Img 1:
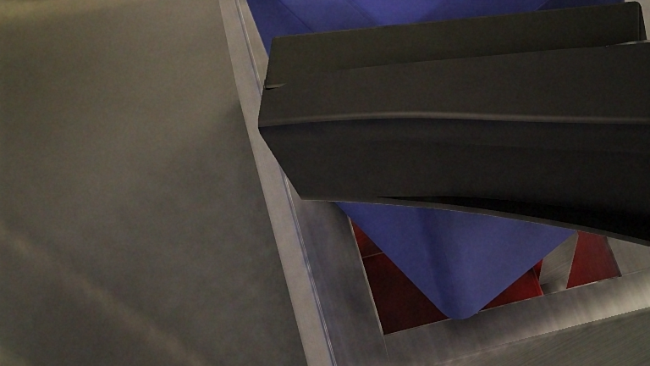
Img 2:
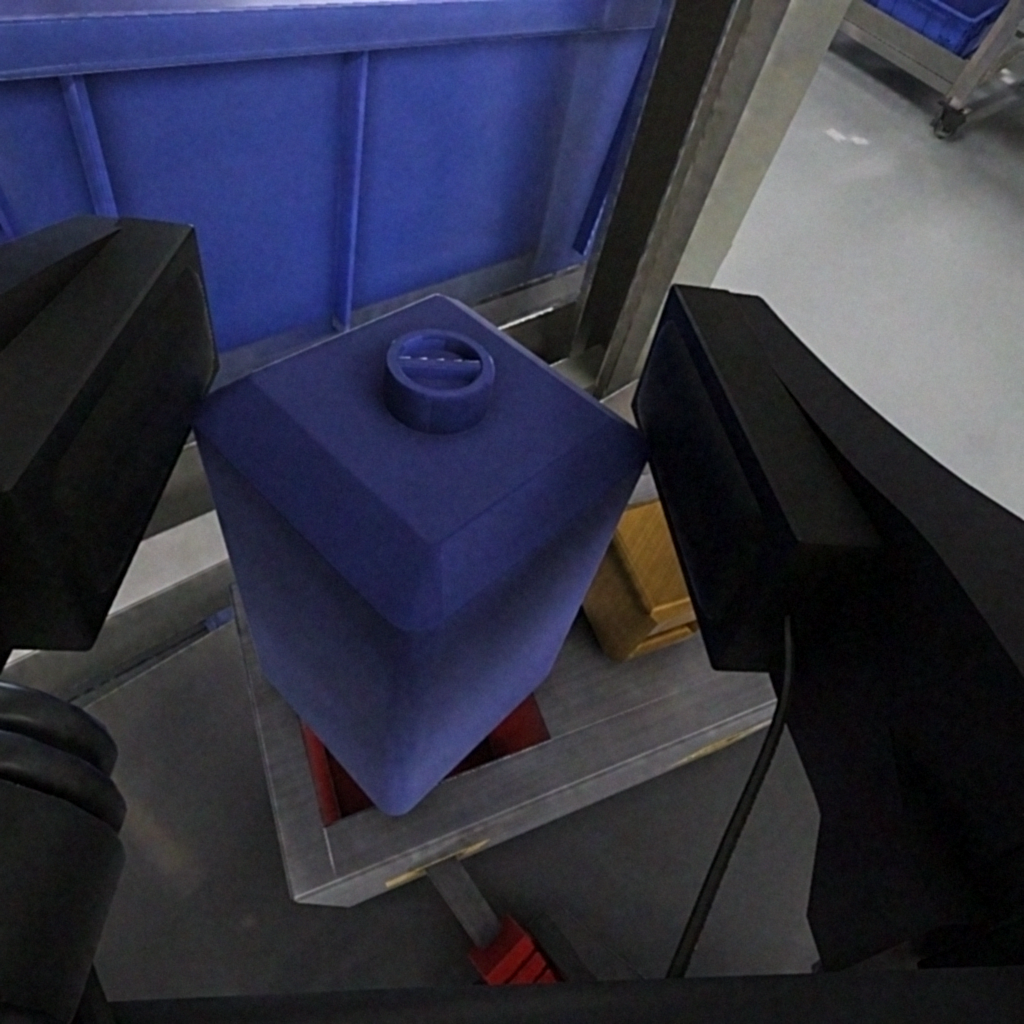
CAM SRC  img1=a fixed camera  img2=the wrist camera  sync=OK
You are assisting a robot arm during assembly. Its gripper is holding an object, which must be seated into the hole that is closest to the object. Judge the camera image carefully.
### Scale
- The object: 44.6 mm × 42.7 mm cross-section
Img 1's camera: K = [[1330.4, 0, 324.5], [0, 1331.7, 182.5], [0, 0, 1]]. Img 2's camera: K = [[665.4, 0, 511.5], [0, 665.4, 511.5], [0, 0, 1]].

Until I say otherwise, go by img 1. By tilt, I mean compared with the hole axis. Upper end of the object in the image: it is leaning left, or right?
left
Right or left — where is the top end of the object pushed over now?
It is pushed over to the left.
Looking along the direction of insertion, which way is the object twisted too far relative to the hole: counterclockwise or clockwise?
counterclockwise
